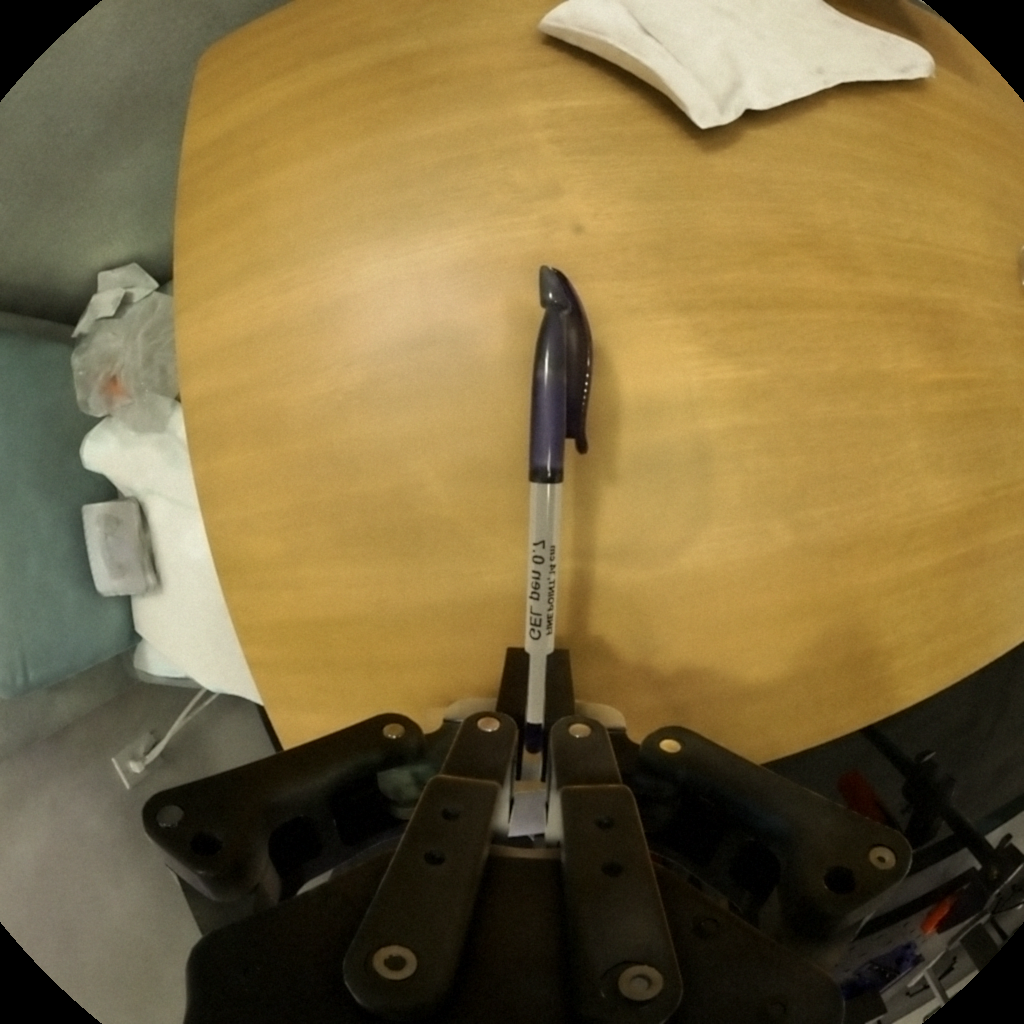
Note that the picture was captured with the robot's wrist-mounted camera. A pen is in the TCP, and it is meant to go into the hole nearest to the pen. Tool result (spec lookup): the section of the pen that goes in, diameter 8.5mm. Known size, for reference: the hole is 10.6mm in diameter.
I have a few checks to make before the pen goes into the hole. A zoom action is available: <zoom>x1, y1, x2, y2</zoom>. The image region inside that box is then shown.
<zoom>480, 660, 620, 800</zoom>
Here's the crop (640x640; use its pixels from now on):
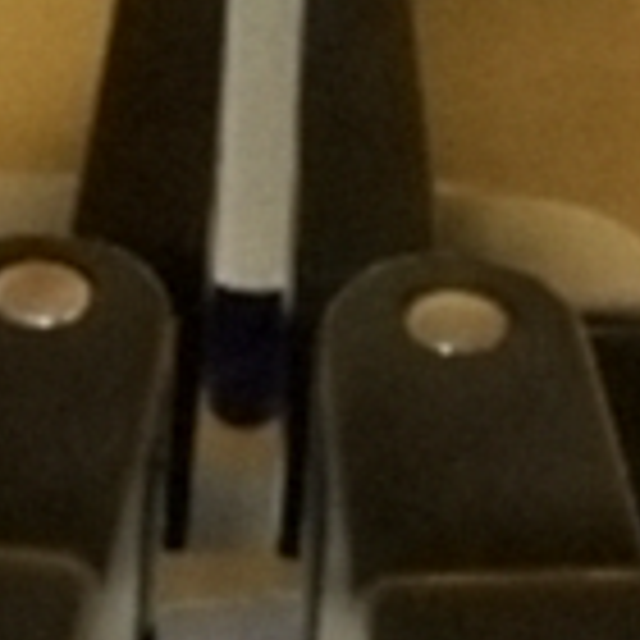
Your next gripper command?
Shift the pen 1.8 mm left and 6.0 mm toward the camera. Then slide it straight in.
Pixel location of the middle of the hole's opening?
(211, 505)
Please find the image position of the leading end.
(244, 417)
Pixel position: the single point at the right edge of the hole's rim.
(287, 510)
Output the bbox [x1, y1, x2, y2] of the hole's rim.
[135, 457, 286, 555]
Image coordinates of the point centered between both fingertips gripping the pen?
(263, 87)
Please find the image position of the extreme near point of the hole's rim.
(206, 555)
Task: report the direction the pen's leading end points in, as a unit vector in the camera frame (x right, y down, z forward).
[-0.03, 0.98, 0.17]
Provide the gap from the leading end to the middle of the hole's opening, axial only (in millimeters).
3.6
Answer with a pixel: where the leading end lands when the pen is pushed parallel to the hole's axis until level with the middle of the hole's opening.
(240, 453)
